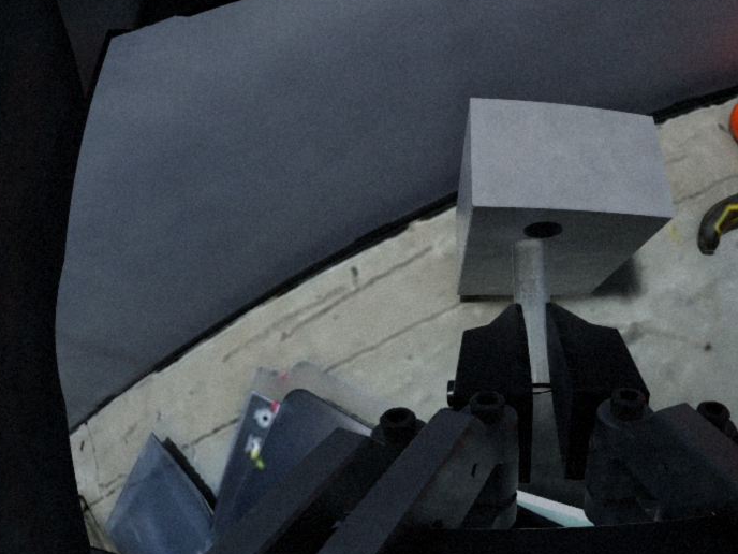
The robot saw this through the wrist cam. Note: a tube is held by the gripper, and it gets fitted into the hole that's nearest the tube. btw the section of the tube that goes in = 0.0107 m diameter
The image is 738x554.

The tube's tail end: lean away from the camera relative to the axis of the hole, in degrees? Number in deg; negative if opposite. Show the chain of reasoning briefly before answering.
If it were straight, the tube would be seen about 67° from end-on
It's seen about 61° from end-on
Its tail end leans 67 - 61 = 6° nearer to the camera, so its leading end points further from the camera
=> -6

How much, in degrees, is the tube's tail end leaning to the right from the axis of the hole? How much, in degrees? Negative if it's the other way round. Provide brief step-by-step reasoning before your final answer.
Leading end at [529, 245]
30 mm back along its center line: [534, 340]
If it were straight, that would be at [535, 343]
The difference has a component of 0.7 px to the left
At about 3.54 px/mm, that's 0.7 / 3.54 = 0.2 mm
Its tail end leans asin(0.2 / 30) = 0° that way
=> 0

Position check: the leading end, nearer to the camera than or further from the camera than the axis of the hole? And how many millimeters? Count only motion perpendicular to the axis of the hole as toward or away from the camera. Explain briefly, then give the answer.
Leading end at [529, 245], hole at [543, 230]
Gap along the axis ≈ 1.1 mm
Pushed straight in, it lands at [528, 242]
Its miss has a component of 10.9 px further from the camera
Scale that way ≈ 1.36 px/mm
Offset = 10.9 / 1.36 = 8.0 mm
=> 8.0 mm further

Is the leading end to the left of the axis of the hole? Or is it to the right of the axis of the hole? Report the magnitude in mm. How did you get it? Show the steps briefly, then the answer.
Leading end at [529, 245], hole at [543, 230]
Gap along the axis ≈ 1.1 mm
Pushed straight in, it lands at [528, 242]
Its miss has a component of 15.3 px to the left
Scale that way ≈ 3.39 px/mm
Offset = 15.3 / 3.39 = 4.5 mm
=> 4.5 mm left

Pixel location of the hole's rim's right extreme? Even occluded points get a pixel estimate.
[563, 229]

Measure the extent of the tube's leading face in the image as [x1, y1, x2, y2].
[511, 236, 546, 253]

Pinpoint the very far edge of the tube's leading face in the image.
[529, 253]

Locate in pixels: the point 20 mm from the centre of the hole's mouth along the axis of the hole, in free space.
[548, 297]

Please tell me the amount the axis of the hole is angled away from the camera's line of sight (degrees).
66
